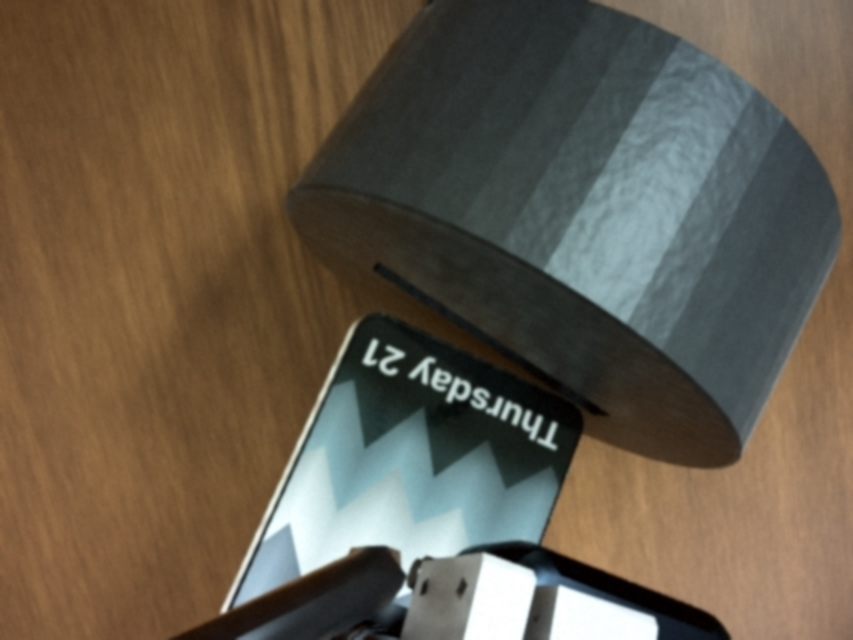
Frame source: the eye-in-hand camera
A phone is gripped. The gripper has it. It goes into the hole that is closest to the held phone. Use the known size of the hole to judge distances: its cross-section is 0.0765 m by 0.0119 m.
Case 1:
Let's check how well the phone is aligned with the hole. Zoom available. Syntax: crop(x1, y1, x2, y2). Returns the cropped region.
crop(290, 130, 700, 540)
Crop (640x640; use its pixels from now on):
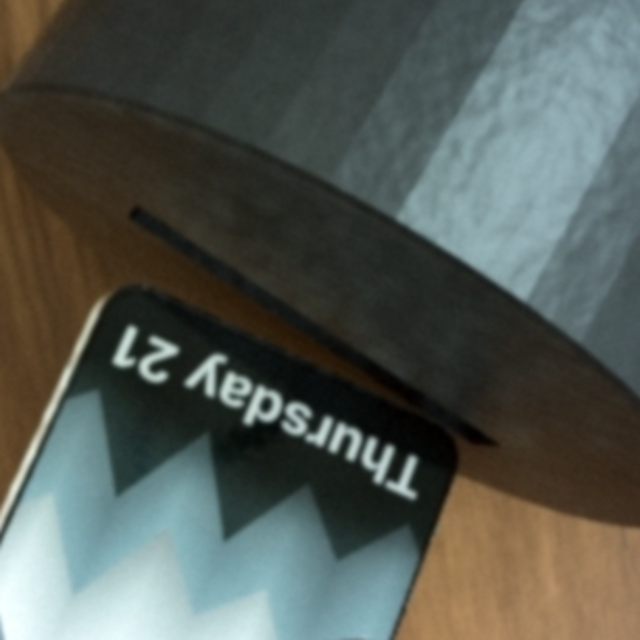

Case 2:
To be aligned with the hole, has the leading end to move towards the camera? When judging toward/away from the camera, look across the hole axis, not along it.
yes

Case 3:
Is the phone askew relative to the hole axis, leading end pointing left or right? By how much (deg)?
left, 8°

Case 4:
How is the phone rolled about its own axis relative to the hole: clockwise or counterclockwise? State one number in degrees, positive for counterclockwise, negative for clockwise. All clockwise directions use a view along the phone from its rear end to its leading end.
-2

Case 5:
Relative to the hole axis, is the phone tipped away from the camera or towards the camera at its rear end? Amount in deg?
away, 2°

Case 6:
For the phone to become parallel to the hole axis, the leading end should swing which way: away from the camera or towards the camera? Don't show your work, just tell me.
away

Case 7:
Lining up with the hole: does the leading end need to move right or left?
right

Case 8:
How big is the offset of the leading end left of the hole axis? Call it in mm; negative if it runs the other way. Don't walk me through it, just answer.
+0.6
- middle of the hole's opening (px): (314, 331)
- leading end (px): (296, 354)
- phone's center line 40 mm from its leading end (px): (207, 568)
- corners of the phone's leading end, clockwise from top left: (127, 279), (134, 274), (460, 429), (442, 427)
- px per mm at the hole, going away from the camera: 1.3
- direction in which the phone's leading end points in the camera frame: [0.39, -0.90, 0.19]
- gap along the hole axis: 4.7 mm
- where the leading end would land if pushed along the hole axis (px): (309, 332)
